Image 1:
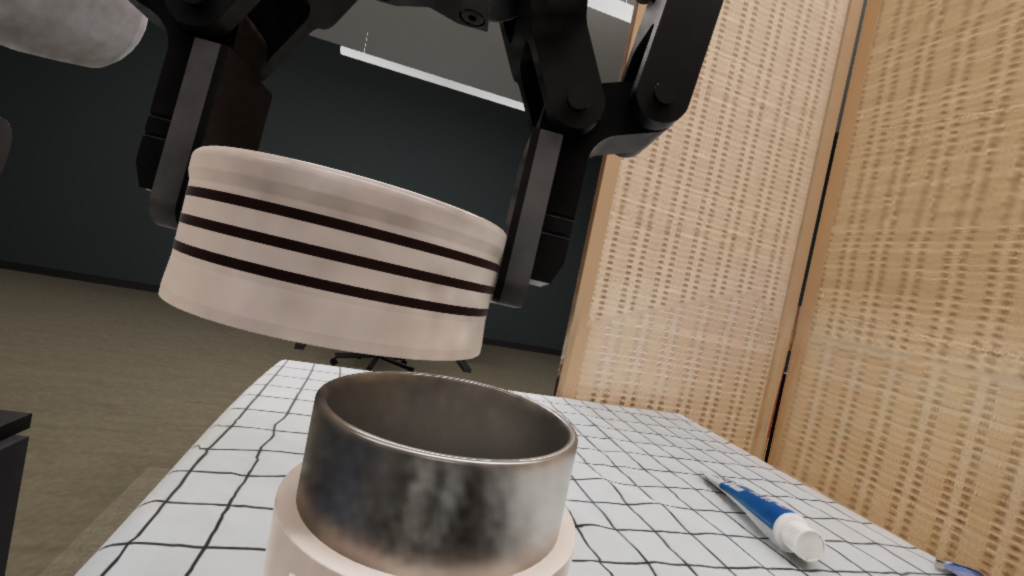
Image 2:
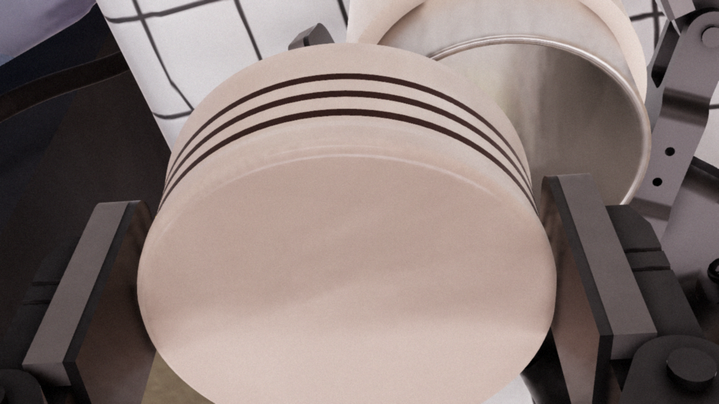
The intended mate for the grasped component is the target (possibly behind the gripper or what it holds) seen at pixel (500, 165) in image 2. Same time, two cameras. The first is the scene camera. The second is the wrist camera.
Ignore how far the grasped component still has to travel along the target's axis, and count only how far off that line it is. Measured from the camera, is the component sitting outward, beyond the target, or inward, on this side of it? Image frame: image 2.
Inward

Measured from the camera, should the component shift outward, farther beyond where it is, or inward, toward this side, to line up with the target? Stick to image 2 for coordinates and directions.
Outward

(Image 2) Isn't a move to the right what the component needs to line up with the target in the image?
Yes

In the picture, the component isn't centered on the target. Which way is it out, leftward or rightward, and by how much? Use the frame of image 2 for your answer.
Leftward, 28 mm

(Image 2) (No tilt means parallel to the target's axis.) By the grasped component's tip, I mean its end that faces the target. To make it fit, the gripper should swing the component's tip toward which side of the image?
Right
